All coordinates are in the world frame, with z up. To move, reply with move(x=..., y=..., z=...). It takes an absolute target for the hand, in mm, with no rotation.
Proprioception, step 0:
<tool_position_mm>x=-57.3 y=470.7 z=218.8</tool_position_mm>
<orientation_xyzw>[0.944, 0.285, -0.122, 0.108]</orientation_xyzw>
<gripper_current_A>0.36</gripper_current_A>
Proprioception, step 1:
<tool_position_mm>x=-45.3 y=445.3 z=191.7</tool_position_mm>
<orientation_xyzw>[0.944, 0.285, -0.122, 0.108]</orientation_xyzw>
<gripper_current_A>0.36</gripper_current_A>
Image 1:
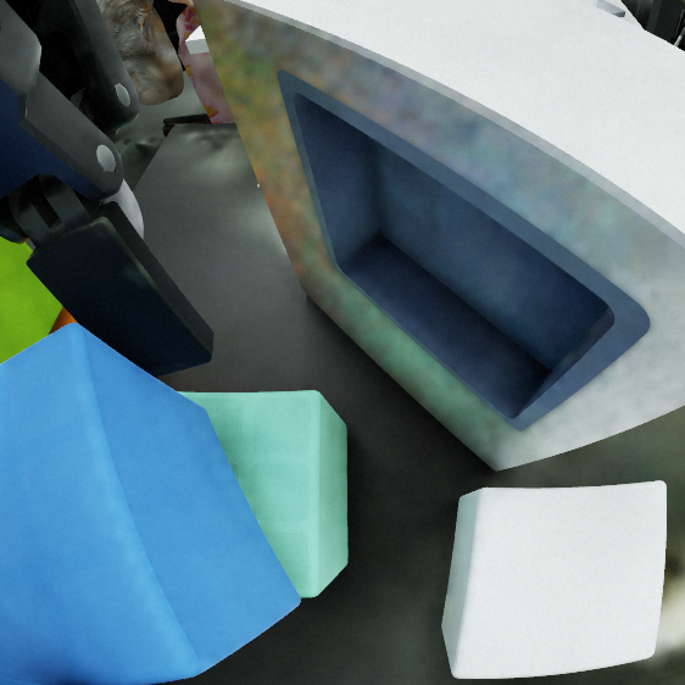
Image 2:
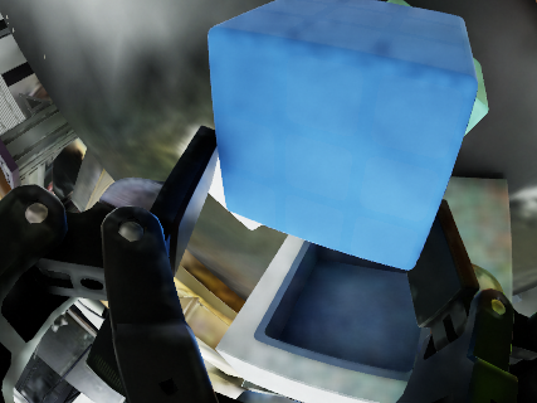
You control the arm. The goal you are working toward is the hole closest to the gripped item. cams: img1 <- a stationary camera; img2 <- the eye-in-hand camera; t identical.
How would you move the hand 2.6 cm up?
move(x=-45.3, y=445.3, z=217.7)
